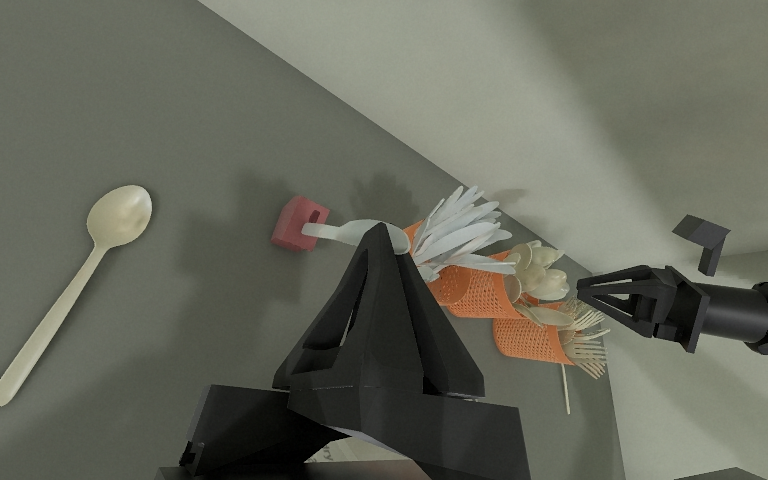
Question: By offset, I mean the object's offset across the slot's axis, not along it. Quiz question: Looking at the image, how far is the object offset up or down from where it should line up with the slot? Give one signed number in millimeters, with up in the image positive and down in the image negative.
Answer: -10.8 mm

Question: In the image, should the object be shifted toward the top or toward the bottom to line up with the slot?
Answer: Toward the top

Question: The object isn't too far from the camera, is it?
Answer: No, it isn't.

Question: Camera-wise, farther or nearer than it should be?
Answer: Nearer

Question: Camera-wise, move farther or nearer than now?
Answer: Farther
